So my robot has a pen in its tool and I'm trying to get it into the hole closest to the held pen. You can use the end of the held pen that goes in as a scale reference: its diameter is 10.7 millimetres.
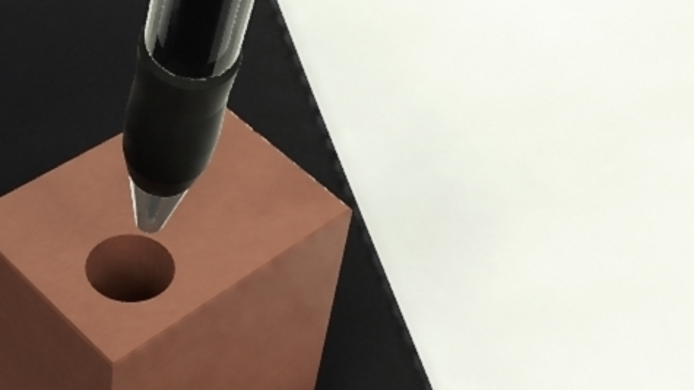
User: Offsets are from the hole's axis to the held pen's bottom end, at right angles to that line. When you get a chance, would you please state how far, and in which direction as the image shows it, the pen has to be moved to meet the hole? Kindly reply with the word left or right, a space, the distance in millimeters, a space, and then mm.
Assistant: left 2.1 mm

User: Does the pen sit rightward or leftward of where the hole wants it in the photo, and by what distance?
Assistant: Rightward, 2.1 mm

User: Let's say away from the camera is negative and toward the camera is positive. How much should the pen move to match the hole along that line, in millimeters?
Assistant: -4.9 mm

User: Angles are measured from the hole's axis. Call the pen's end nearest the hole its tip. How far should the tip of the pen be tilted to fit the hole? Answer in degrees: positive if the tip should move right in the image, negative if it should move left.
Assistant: +4°

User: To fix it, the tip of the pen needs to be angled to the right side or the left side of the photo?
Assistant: It needs to be angled to the right side.

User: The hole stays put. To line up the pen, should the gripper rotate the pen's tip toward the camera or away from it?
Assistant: Rotate the tip 14° toward the camera.
